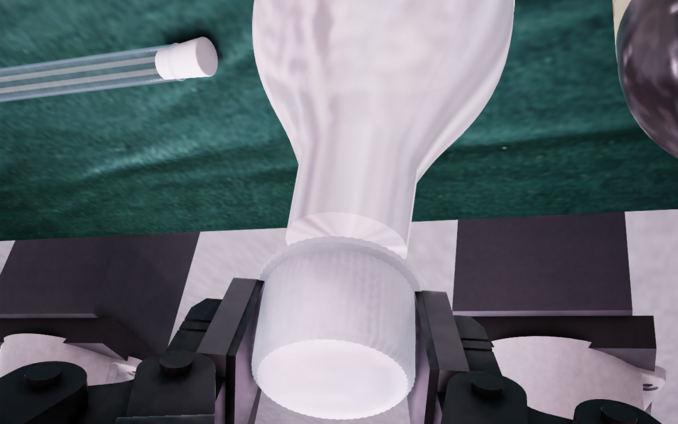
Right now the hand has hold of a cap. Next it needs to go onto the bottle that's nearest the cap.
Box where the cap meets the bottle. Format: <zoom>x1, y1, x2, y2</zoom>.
<zoom>200, 80, 520, 400</zoom>
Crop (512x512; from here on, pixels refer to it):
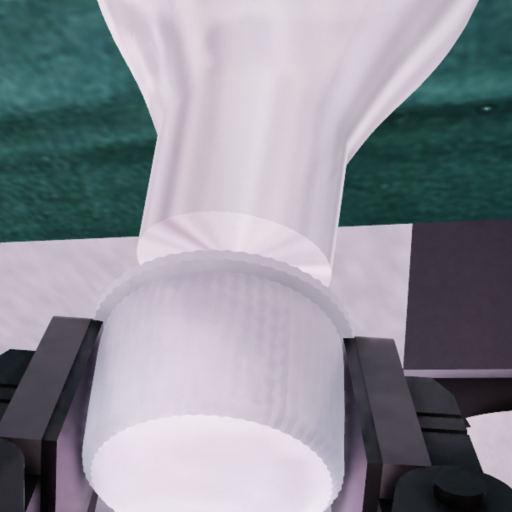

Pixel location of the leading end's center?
(223, 336)

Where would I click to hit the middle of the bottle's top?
(233, 267)

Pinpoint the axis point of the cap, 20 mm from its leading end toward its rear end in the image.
(212, 468)

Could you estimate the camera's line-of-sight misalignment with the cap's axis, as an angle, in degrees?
53 deg

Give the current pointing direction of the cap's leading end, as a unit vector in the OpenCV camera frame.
[0.07, -0.72, 0.69]

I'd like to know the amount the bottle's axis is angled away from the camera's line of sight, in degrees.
61 deg

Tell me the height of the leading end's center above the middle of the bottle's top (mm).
8.0 mm

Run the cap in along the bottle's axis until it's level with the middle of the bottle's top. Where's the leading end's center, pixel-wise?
(231, 284)

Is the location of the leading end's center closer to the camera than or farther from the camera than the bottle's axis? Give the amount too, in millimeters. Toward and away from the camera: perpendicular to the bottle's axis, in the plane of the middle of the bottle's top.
Farther, 4.6 mm

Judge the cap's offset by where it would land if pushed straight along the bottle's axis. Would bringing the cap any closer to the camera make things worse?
No

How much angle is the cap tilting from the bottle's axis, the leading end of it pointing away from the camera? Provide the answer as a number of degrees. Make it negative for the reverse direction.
12

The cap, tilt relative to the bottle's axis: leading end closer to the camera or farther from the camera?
Farther

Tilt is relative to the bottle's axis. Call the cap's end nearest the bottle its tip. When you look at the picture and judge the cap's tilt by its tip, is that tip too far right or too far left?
The tip is too far left.

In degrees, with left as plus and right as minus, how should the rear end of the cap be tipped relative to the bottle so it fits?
+3°
